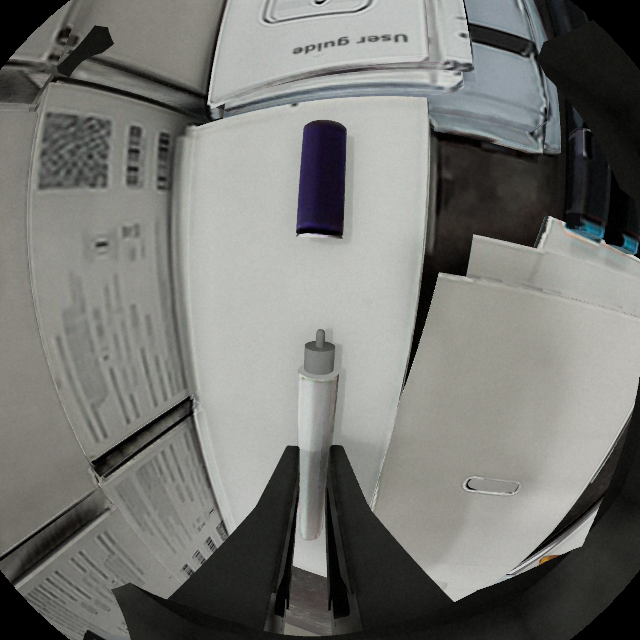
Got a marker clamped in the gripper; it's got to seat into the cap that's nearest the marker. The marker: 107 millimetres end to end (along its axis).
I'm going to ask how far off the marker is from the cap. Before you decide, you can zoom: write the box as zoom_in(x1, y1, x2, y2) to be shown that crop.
zoom_in(160, 200, 460, 500)
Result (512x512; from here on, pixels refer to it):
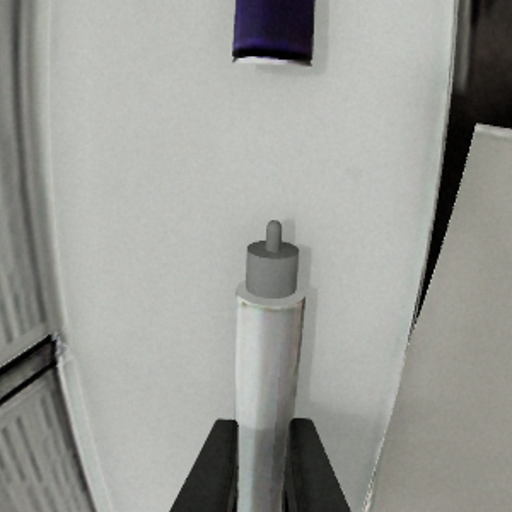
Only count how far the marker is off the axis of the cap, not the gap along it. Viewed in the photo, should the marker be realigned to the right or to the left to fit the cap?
Left
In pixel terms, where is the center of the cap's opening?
(272, 63)
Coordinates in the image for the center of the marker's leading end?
(274, 220)
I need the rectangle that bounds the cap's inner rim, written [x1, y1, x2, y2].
[239, 62, 304, 65]
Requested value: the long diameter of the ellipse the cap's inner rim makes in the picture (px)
66 px
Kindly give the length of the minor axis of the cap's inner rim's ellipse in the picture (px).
1 px
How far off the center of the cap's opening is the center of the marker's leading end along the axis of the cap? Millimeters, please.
26.5 mm
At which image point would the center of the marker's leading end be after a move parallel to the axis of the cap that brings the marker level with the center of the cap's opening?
(283, 64)
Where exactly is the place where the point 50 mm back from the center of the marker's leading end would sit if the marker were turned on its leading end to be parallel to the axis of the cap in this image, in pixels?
(262, 432)
